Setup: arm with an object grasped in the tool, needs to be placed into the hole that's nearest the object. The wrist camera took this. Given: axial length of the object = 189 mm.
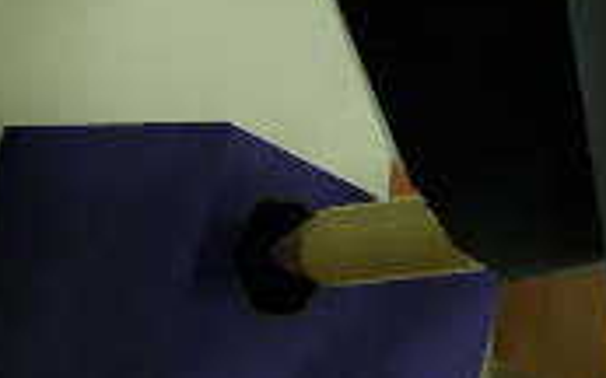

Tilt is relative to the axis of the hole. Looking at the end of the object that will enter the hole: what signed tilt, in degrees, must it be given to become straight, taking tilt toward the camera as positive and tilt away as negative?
8°
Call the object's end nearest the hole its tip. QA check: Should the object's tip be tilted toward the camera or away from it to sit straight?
The tip should be tilted 8° toward the camera.
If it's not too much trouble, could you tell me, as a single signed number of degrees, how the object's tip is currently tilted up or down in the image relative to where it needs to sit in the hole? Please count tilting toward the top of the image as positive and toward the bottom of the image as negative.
-5°
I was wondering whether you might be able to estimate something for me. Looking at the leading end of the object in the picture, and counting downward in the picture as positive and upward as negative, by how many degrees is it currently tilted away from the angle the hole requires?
+5°
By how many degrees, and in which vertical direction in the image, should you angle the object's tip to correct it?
5° up
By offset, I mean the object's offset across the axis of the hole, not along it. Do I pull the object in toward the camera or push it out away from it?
Push it out away from the camera, 2.9 mm.
